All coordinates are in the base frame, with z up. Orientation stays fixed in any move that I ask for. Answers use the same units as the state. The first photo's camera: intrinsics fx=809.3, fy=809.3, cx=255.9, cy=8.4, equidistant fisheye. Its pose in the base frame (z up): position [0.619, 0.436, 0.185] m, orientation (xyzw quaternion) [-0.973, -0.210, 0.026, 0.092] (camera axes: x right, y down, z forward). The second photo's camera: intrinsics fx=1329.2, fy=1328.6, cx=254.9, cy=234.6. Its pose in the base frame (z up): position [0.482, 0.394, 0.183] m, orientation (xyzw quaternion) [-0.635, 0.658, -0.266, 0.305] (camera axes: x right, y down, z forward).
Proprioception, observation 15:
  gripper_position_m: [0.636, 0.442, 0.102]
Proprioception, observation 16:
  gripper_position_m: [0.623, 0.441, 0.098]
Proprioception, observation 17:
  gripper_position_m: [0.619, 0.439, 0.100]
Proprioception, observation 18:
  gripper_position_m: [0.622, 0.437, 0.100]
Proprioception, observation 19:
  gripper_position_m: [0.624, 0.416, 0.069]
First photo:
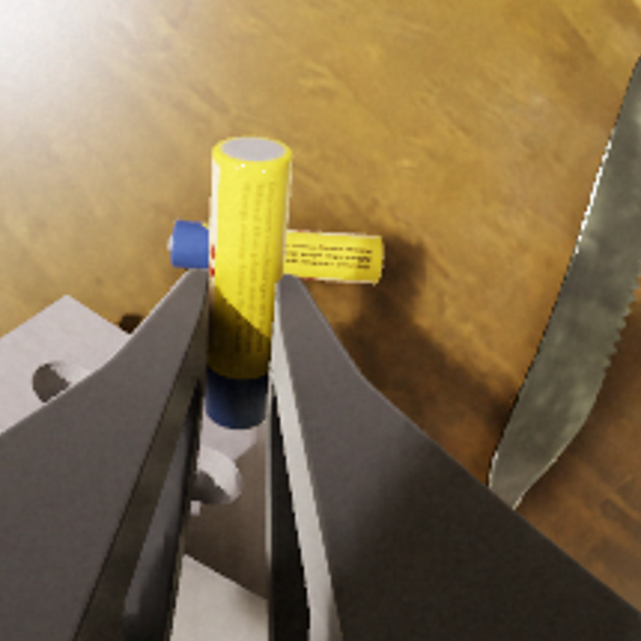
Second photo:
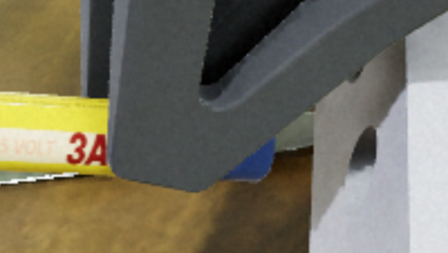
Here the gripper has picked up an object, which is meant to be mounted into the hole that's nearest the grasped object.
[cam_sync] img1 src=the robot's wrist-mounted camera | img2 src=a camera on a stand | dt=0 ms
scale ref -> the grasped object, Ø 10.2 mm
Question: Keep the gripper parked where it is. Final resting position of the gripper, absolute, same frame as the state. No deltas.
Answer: [0.624, 0.416, 0.069]
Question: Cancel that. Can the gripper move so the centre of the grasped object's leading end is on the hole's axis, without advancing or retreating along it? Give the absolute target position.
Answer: [0.624, 0.416, 0.069]
